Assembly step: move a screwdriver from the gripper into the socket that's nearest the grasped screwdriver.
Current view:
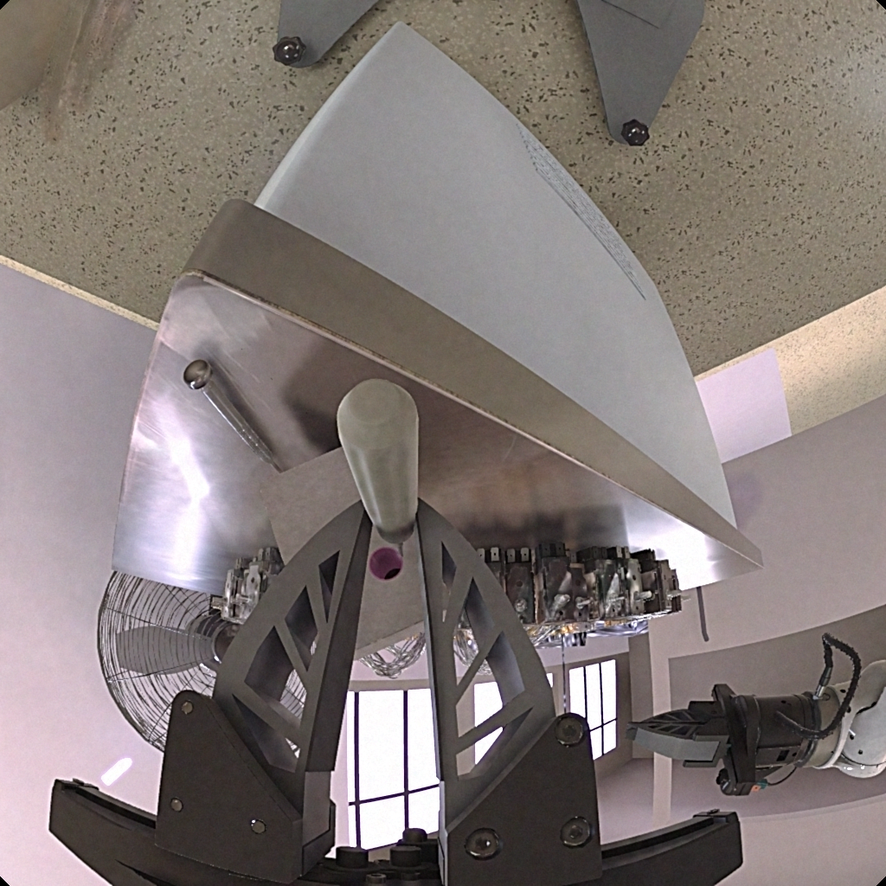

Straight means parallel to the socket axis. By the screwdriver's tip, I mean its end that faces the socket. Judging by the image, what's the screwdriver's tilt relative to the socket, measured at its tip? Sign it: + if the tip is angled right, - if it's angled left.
-2.9°

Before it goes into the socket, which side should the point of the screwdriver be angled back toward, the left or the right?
It should be angled back toward the right.

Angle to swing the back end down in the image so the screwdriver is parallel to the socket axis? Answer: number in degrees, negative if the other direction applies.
0.8

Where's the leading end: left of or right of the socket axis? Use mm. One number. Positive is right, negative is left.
5.8

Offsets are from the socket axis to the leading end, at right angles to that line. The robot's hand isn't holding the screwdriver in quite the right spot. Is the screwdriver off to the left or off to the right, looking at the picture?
It's off to the right.

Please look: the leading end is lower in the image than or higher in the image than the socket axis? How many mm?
higher, 2.8 mm

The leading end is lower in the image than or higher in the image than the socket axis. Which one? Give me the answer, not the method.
higher

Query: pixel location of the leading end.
(401, 555)

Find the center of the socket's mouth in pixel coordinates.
(385, 563)

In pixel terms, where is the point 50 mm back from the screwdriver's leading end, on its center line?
(392, 509)

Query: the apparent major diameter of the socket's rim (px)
32 px

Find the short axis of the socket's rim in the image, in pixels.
31 px

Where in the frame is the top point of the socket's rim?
(386, 548)

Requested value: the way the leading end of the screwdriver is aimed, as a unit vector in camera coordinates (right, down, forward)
[-0.05, 0.48, 0.88]

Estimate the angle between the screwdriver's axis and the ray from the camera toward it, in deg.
13.6°

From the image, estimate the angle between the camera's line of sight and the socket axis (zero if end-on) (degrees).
13.8°

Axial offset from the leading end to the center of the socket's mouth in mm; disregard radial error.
Unclear from nearly end-on: probably 0 to 9 mm. A look from the side would settle it.

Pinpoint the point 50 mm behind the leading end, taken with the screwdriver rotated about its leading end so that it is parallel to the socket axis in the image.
(382, 512)

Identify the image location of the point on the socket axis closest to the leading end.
(385, 562)

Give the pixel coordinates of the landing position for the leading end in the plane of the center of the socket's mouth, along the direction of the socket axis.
(401, 556)
